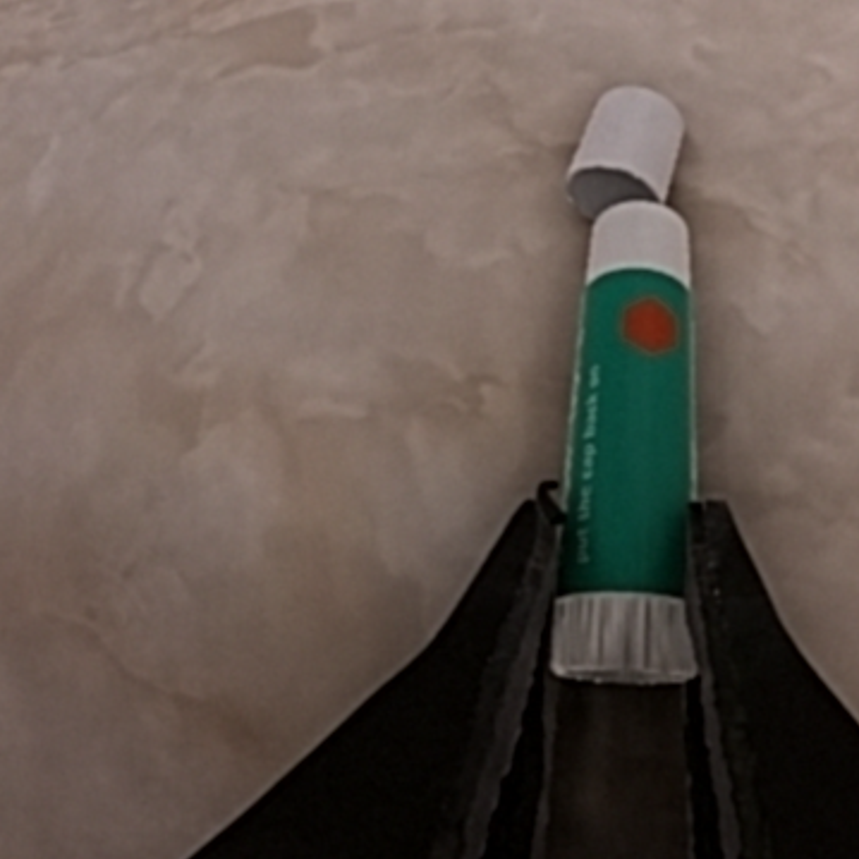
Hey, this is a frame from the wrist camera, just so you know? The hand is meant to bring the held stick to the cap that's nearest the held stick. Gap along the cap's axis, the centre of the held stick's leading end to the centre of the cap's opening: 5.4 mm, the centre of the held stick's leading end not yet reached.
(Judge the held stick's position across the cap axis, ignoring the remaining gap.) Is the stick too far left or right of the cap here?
right
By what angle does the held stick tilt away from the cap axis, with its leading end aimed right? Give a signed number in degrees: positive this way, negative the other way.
-10
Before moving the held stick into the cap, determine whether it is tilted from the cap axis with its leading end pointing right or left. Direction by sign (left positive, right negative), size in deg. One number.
10
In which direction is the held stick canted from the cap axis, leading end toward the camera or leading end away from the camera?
Away
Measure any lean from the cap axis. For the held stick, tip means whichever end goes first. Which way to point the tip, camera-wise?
Toward the camera.
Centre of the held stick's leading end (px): [640, 233]
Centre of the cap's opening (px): [612, 198]
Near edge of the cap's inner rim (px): [620, 169]
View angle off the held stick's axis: 48°
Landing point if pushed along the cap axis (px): [647, 210]
